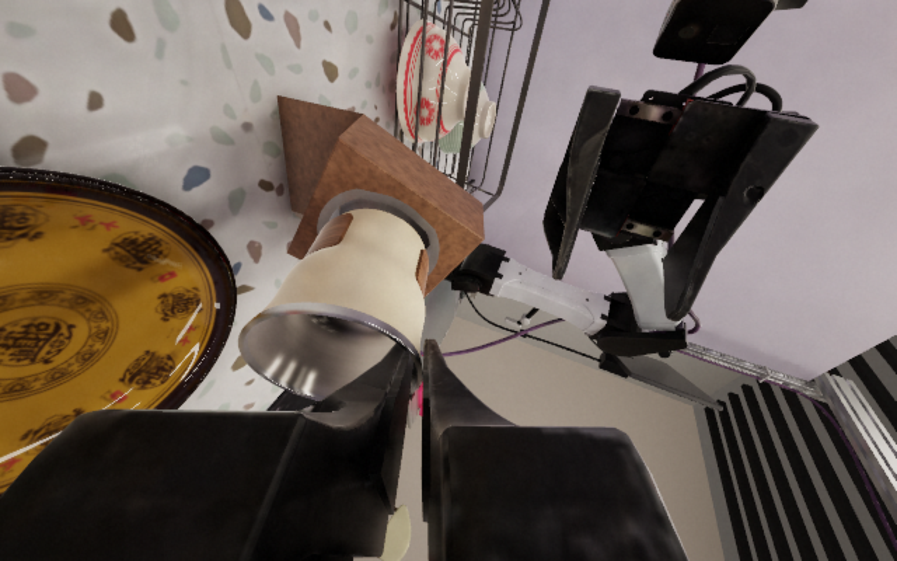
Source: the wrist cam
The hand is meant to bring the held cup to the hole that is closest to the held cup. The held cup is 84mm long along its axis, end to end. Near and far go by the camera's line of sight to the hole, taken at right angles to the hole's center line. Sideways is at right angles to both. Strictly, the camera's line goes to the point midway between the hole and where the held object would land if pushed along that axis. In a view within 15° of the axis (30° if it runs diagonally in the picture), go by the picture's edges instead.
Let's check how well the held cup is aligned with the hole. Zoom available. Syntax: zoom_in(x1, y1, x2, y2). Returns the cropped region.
zoom_in(260, 140, 540, 420)
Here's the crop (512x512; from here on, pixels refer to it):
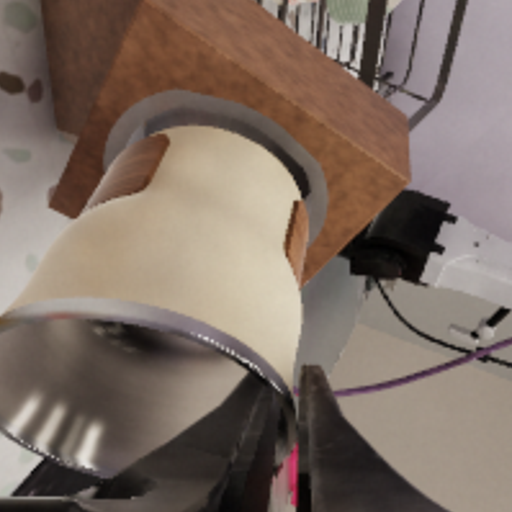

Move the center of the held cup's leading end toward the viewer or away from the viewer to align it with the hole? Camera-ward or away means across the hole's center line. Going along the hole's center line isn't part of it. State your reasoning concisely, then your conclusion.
Leading end at (213, 204), hole at (217, 193)
Gap along the axis ≈ 11.7 mm
Pushed straight in, it lands at (221, 185)
Its miss has a component of 8.6 px toward the viewer
Scale that way ≈ 2.09 px/mm
Offset = 8.6 / 2.09 = 4.1 mm
Answer: away

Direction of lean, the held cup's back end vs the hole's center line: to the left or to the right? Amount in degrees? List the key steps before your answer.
Leading end at (213, 204)
50 mm back along its center line: (174, 312)
If it were straight, that would be at (171, 310)
The difference has a component of 3.3 px to the right
At about 3.64 px/mm, that's 3.3 / 3.64 = 0.9 mm
Its back end leans asin(0.9 / 50) = 1° that way, so its leading end points to the left
Answer: 1° right
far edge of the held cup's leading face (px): (190, 262)
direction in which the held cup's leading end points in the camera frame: [0.05, -0.68, 0.73]
